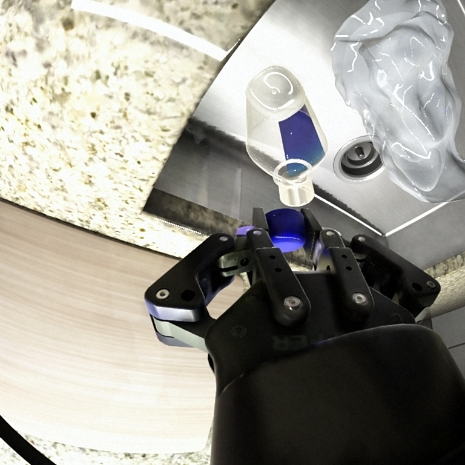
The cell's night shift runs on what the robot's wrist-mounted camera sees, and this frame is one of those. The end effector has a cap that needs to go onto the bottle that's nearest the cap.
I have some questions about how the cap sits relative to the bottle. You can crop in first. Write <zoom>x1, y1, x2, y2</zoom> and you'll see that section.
<zoom>230, 150, 360, 280</zoom>
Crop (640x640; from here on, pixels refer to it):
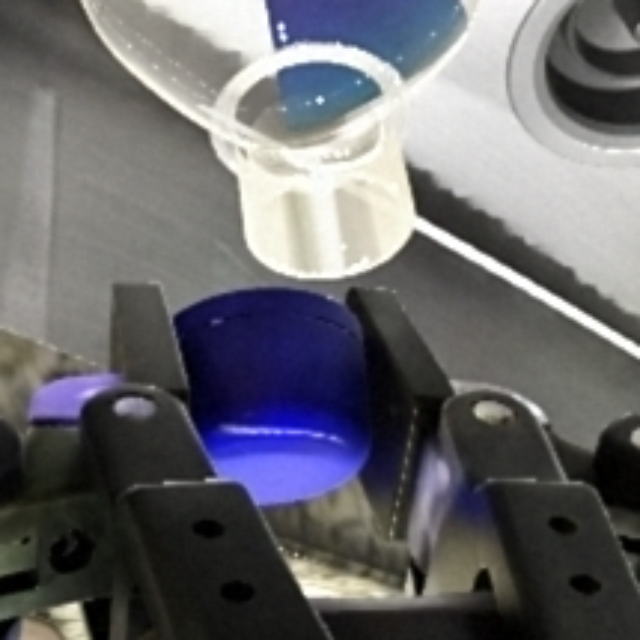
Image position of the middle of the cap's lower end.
(257, 342)
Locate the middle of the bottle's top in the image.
(330, 226)
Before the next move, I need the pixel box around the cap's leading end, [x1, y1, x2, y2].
[153, 286, 360, 391]
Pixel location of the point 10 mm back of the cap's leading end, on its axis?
(263, 405)
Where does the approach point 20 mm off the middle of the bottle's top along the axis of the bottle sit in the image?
(348, 340)
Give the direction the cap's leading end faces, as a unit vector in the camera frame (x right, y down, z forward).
[0.02, -0.89, 0.45]
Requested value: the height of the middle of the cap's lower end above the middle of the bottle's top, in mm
15.2 mm
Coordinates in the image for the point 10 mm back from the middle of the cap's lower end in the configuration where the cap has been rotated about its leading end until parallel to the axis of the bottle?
(263, 403)
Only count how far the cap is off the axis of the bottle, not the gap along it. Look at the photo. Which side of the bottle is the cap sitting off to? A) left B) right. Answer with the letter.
A
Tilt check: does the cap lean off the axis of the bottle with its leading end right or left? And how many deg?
0°
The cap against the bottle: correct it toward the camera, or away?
toward the camera
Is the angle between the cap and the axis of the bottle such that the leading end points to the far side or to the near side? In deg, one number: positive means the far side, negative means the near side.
-4
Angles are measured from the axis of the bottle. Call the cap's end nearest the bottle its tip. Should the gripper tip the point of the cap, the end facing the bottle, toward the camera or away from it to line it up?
Away from it
